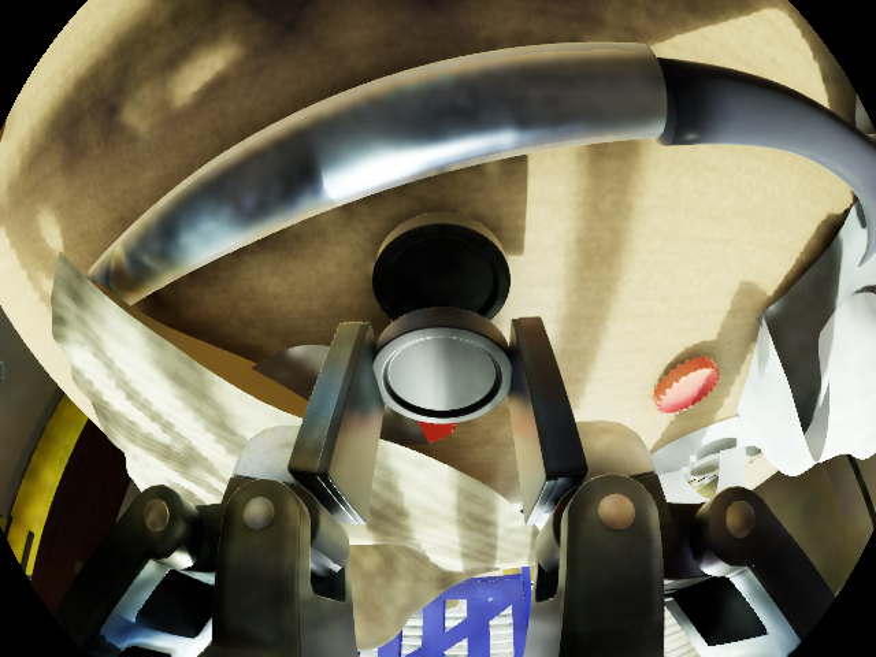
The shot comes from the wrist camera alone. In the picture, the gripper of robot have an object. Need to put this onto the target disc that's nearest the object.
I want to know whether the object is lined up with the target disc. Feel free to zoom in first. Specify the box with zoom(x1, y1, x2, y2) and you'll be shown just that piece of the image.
zoom(270, 160, 590, 480)
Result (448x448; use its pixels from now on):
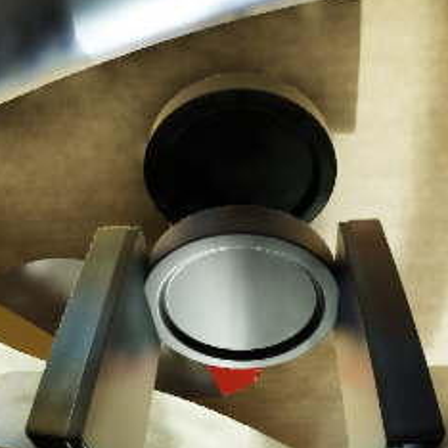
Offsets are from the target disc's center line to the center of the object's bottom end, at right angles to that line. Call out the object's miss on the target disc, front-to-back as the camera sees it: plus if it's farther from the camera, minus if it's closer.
+14 mm
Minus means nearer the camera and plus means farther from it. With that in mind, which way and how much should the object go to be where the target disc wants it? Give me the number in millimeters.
-14 mm
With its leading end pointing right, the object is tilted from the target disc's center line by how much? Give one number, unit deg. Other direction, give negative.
1
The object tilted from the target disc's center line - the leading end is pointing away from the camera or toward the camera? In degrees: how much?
4 degrees away
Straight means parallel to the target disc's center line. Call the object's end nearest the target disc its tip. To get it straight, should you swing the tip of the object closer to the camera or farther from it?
closer
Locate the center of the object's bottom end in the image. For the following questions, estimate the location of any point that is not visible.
[241, 282]
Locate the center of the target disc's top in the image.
[240, 178]
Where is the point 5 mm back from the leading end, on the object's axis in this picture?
[241, 304]
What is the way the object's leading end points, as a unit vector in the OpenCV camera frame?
[0.02, -0.62, 0.78]
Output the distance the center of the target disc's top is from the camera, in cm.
7.6 cm
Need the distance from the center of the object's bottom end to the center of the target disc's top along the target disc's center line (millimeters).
10
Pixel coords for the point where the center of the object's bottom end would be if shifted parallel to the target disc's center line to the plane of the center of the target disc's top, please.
[241, 242]
